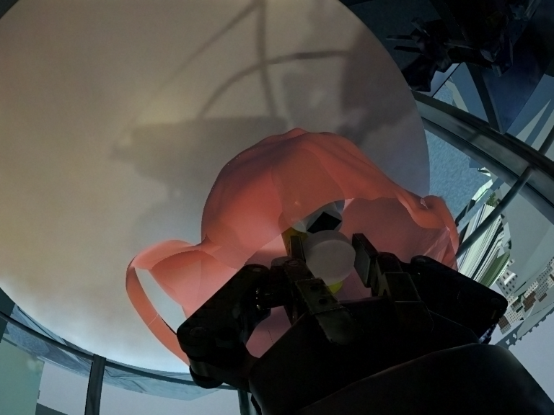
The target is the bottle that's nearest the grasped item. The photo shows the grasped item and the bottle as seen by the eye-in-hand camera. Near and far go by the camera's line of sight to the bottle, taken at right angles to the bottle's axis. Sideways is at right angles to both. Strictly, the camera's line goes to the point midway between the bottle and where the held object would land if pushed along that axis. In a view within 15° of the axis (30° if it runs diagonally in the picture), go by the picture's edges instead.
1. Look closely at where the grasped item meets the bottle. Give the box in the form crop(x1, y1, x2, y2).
crop(260, 190, 360, 290)
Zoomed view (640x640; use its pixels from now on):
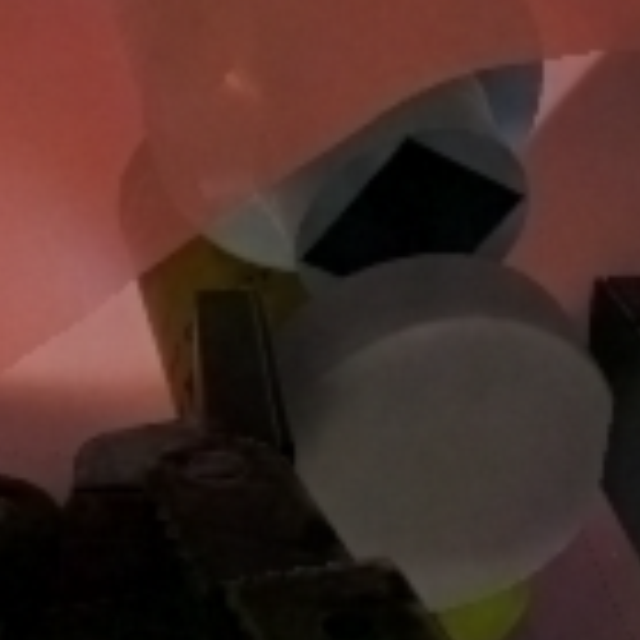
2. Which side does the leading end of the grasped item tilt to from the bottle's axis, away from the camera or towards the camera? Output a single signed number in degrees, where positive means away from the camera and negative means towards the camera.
+14
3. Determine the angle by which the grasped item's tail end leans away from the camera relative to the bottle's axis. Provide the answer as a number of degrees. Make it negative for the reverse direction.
-14
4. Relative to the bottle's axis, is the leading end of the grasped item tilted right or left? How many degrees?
0°
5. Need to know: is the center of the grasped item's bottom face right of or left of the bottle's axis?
Left
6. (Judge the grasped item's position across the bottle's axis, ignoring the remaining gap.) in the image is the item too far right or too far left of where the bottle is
too far left
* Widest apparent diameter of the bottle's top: 249 px
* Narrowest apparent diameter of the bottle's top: 172 px
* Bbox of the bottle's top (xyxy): [295, 130, 529, 320]
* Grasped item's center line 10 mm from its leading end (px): (438, 462)
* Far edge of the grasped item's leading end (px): (472, 526)
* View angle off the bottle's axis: 46°
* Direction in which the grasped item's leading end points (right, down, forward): [-0.07, -0.40, 0.91]
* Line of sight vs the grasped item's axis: 38°
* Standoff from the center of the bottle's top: 27.3 mm
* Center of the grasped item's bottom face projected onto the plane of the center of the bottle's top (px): (344, 247)
